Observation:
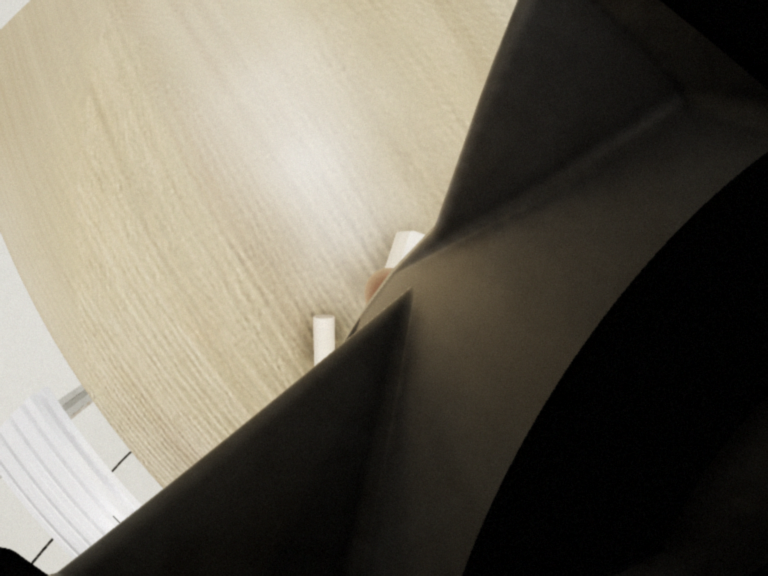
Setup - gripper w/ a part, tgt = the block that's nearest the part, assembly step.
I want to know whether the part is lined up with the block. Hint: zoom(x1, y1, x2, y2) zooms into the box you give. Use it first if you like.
zoom(210, 190, 540, 520)
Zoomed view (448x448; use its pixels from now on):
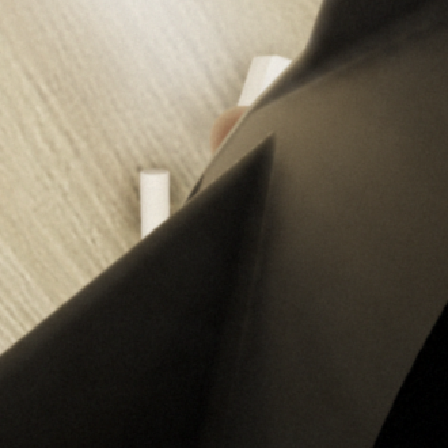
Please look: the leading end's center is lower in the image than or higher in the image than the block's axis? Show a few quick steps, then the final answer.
Leading end at [242, 138], block at [308, 123]
Gap along the axis ≈ 0.3 mm
Pushed straight on, it lands at [242, 138]
Its miss has a component of 13.7 px down in the image
Scale that way ≈ 3.78 px/mm
Offset = 13.7 / 3.78 = 3.6 mm
=> lower
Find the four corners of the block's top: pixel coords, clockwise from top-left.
[273, 53], [374, 89], [341, 189], [238, 159]
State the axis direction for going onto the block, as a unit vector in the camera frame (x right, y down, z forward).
[-0.15, -0.12, 0.98]
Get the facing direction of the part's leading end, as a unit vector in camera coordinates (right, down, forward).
[-0.14, -0.14, 0.98]
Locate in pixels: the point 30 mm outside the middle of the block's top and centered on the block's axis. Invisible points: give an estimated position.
[347, 138]
